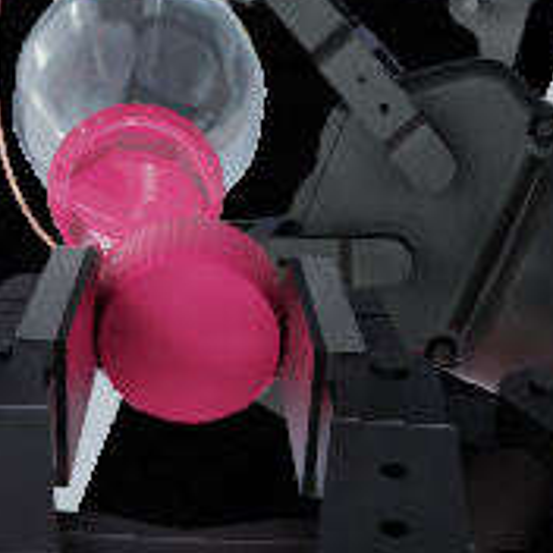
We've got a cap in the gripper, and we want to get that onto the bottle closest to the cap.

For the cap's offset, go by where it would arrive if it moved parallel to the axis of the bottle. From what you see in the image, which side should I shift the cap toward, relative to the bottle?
The left
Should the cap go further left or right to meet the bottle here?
left
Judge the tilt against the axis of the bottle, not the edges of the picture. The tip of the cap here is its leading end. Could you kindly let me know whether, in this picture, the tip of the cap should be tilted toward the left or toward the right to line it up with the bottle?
The tip should be tilted toward the left.
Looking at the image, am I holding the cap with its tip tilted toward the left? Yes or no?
No
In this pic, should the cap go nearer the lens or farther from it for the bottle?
Nearer
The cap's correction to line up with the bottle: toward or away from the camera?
Toward
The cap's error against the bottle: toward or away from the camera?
Away
